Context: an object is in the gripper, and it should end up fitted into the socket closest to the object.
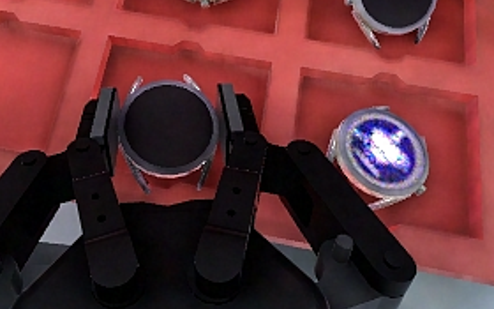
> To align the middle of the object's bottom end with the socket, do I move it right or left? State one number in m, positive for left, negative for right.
-0.0059
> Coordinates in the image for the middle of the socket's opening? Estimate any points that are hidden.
(175, 110)
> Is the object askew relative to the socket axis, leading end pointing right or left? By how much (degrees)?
Left, 7 deg
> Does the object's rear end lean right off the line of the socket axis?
Yes
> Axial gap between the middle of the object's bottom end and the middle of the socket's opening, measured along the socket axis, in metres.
Unclear from this far: probably 0.0110 to 0.0340 m. A closer look would help.
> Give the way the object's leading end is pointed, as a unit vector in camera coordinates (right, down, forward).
[-0.10, 0.39, 0.91]
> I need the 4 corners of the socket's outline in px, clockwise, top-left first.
(110, 27), (274, 54), (252, 205), (69, 169)
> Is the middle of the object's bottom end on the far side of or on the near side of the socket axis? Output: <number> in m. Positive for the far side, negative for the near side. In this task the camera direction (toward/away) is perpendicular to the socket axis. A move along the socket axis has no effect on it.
-0.0157
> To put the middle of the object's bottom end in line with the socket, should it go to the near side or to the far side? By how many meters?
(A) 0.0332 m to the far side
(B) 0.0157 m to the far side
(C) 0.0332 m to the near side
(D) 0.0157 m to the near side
B
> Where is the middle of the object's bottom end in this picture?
(167, 132)
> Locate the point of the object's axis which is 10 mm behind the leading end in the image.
(168, 124)
